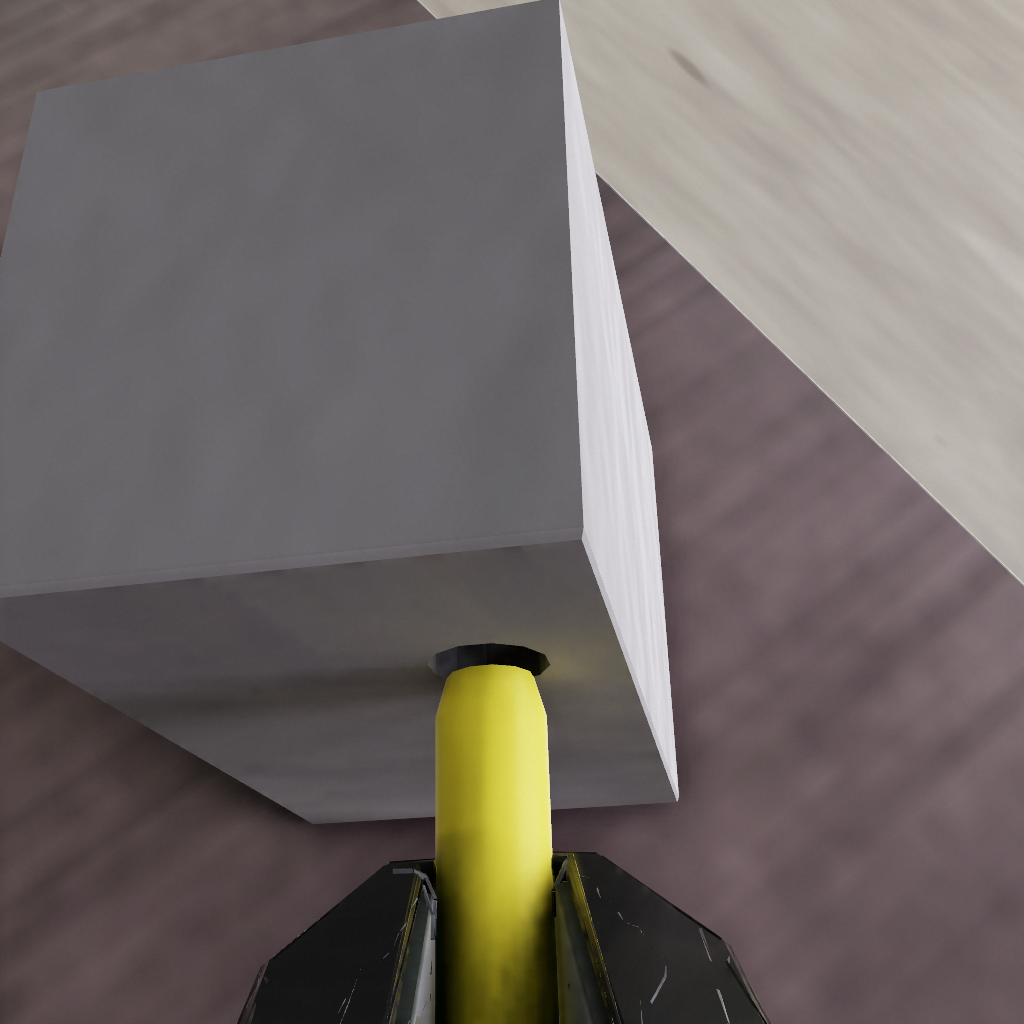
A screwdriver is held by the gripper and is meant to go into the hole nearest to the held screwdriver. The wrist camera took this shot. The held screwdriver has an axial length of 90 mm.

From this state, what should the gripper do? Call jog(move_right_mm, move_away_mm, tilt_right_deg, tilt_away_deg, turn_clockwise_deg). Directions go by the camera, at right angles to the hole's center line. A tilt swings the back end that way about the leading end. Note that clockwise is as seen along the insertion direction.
jog(-0.1, -1.7, -1, -1, 0)
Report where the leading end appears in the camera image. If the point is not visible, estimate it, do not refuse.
[490, 678]
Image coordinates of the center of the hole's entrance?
[489, 664]
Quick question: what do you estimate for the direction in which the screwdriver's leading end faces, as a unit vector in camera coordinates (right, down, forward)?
[-0.03, -0.90, 0.43]
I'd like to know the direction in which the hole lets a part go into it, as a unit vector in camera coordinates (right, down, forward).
[-0.02, -0.89, 0.45]
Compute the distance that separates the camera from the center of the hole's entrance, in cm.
9.0 cm
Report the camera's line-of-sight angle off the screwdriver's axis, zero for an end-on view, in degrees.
72°
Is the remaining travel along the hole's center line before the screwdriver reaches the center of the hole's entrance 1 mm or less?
Yes
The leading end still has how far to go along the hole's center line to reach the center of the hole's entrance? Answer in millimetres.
0.5 mm
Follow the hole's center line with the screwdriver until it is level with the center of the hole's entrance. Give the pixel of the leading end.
[490, 671]
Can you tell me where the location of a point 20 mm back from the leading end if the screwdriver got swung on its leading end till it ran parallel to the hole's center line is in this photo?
[492, 956]
